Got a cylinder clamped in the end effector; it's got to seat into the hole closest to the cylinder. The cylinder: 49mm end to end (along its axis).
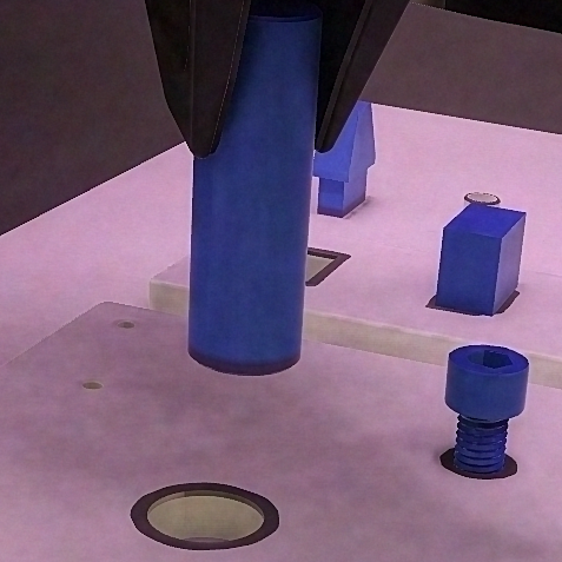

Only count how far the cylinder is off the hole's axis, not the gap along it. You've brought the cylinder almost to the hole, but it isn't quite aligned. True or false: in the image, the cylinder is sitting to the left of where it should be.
False

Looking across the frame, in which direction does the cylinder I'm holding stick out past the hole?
To the right.

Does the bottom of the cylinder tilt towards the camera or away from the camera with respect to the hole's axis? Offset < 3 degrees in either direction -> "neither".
neither

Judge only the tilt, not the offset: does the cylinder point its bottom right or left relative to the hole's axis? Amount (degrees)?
1 degree left

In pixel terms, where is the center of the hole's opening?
(206, 515)

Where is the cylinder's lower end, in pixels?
(244, 354)

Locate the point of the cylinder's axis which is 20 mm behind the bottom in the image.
(250, 221)

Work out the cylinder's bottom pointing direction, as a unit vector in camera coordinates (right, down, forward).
[-0.12, 0.87, 0.47]

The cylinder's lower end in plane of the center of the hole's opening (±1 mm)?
no

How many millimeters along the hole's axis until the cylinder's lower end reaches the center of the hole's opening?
24.4 mm

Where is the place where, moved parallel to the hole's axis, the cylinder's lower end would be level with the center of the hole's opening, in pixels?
(238, 506)

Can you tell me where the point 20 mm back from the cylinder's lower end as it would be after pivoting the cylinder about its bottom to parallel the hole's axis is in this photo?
(249, 220)

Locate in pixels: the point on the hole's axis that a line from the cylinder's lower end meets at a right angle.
(210, 362)

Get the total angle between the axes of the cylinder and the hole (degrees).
1
